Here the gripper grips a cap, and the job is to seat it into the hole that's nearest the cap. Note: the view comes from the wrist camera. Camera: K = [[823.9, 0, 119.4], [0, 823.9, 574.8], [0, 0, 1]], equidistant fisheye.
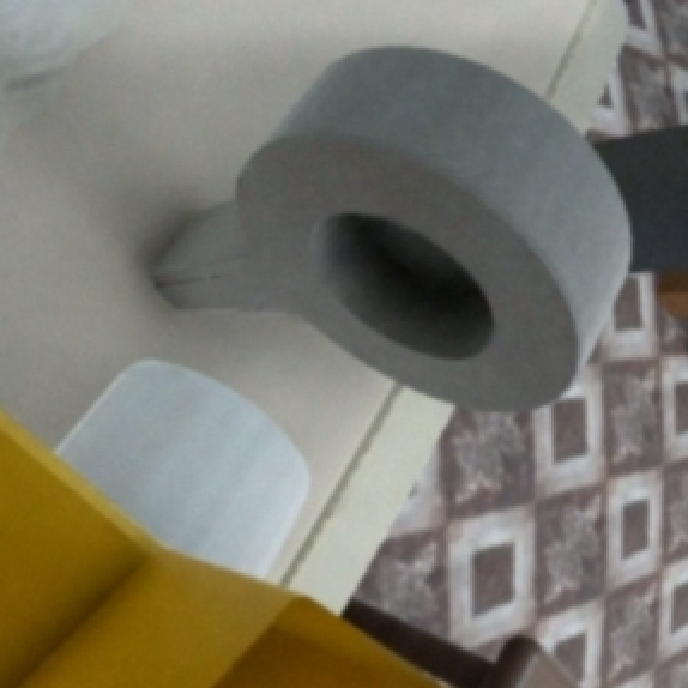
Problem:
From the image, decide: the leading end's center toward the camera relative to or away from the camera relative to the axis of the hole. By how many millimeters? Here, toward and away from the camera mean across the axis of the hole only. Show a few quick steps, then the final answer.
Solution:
Leading end at (219, 427), hole at (399, 290)
Gap along the axis ≈ 25.4 mm
Pushed straight in, it lands at (352, 234)
Its miss has a component of 20.3 px toward the camera
Scale that way ≈ 4.95 px/mm
Offset = 20.3 / 4.95 = 4.1 mm
=> Toward, 4.1 mm

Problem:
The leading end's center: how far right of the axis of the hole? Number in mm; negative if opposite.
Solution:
-7.2

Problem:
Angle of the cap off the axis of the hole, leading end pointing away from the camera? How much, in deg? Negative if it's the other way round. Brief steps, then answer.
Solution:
If it were straight, the cap would be seen about 74° from end-on
It's seen about 68° from end-on
Its rear end leans 74 - 68 = 6° toward the camera, so its leading end points away from the camera
=> 6

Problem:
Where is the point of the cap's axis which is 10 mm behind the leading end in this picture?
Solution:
(159, 515)

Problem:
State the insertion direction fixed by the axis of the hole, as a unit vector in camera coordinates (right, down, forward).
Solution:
[0.57, -0.82, 0.07]

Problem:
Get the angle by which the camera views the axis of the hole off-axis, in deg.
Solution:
59°

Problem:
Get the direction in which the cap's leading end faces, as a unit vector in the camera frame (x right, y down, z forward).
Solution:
[0.55, -0.82, 0.16]

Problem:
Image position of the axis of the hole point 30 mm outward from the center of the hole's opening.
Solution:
(250, 519)
